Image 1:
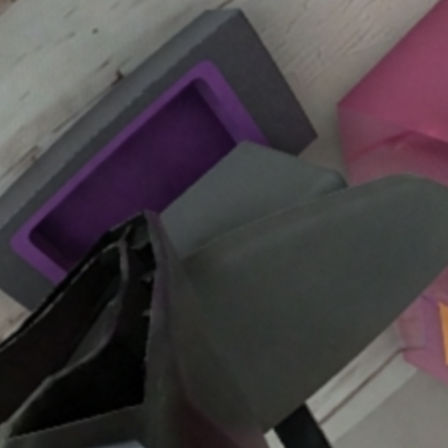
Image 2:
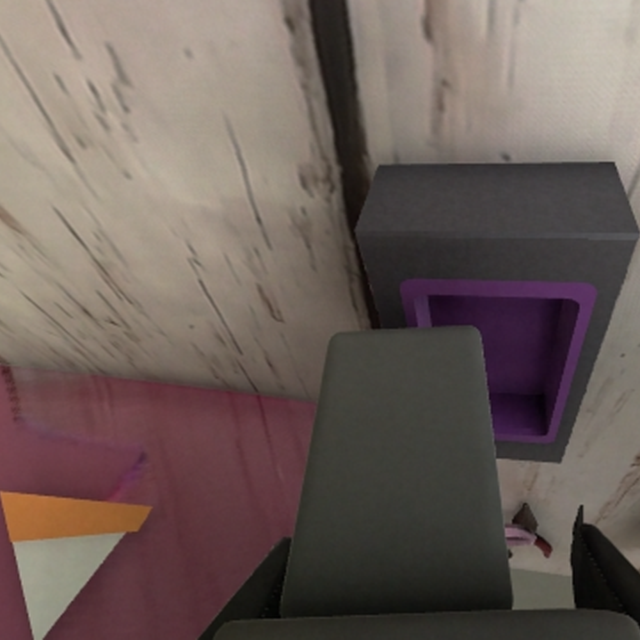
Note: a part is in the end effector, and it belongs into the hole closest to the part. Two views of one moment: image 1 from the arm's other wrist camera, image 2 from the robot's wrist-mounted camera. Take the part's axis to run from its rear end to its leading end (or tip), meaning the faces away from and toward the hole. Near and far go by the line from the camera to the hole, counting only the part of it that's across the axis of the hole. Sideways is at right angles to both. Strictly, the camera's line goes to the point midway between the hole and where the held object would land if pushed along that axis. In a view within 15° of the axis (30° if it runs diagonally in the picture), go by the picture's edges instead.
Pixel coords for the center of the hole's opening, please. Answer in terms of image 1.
(149, 195)
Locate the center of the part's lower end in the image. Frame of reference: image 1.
(195, 244)
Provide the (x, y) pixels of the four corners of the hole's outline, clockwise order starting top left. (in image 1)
(24, 237), (200, 73), (261, 159), (105, 304)
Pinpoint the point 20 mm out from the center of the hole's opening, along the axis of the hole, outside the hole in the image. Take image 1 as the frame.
(171, 219)
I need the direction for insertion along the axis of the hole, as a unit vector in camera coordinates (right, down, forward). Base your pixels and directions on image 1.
[-0.38, -0.41, 0.83]
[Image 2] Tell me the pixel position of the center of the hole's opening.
(492, 378)
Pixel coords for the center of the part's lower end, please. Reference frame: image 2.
(415, 396)
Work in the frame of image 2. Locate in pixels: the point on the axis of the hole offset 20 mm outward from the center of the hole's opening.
(491, 449)
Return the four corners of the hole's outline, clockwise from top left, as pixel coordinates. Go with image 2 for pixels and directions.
(412, 294), (582, 298), (547, 437), (436, 429)
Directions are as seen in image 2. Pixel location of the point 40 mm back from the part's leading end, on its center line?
(414, 568)
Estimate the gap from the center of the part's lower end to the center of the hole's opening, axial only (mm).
7 mm
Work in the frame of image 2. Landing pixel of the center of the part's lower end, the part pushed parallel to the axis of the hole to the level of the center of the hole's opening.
(419, 375)
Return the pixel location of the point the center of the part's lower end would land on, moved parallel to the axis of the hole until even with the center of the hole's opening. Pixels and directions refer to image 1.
(187, 235)
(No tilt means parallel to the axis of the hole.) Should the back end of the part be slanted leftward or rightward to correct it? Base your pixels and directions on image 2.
It should be slanted leftward.
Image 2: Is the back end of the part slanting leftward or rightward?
It slants rightward.
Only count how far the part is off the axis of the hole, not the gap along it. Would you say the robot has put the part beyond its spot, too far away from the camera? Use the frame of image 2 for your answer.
Yes
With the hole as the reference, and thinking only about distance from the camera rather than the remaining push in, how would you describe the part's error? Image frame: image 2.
Further from the camera than the target
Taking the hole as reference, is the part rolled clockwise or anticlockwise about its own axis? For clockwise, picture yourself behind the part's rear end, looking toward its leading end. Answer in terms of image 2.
Clockwise
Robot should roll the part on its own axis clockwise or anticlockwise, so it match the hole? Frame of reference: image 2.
anticlockwise
